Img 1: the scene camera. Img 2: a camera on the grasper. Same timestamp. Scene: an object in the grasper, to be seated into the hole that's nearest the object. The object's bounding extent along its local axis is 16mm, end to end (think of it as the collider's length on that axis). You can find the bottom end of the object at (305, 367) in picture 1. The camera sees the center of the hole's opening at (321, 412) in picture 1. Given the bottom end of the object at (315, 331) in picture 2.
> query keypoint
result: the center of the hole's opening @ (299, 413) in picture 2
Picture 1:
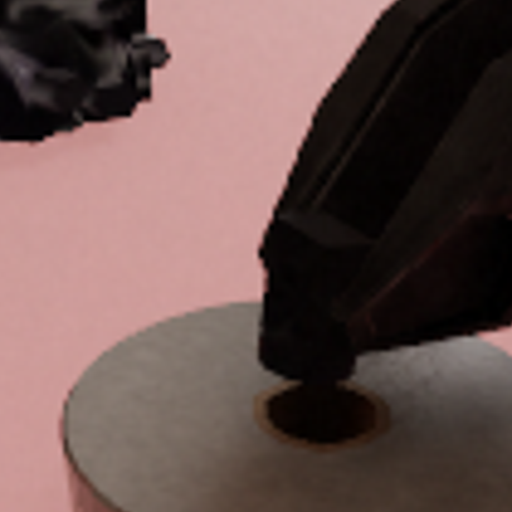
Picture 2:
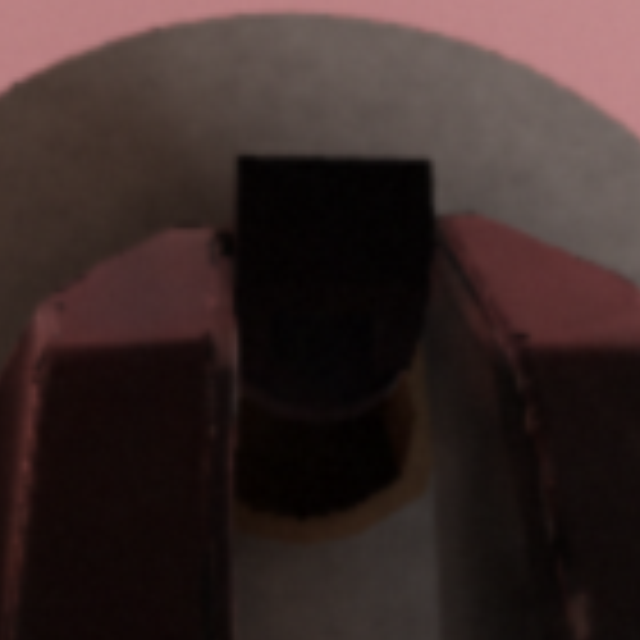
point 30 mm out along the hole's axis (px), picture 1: (330, 155)
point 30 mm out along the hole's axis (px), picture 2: (327, 127)
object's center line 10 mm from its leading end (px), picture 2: (327, 265)
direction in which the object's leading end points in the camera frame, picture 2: [0.02, 0.49, 0.87]
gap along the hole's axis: 0.0063 m
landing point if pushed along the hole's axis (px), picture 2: (310, 381)
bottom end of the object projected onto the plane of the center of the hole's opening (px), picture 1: (304, 414)
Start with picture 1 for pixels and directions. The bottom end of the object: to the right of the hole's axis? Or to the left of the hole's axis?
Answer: left
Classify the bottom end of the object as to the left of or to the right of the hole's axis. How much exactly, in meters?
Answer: 0.0021 m left
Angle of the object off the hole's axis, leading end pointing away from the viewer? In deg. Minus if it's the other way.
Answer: -6
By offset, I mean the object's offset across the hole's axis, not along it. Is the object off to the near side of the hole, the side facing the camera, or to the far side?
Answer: near
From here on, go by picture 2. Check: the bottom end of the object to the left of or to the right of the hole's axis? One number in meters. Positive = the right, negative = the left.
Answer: +0.0004
